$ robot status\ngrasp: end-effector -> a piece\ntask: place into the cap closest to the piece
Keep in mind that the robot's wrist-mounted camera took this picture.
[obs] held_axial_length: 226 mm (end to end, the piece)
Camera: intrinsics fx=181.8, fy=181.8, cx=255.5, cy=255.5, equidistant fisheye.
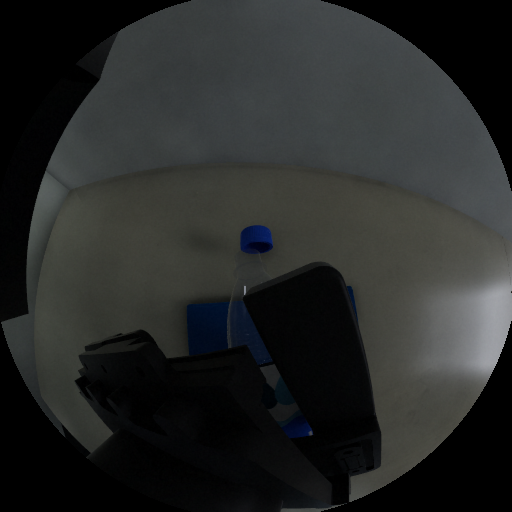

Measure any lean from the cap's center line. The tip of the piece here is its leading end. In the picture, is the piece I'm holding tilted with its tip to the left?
Yes

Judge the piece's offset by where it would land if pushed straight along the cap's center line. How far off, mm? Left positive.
10.1 mm

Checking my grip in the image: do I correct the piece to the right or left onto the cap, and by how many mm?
Right, 10.1 mm

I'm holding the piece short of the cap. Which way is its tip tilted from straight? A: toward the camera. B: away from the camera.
B
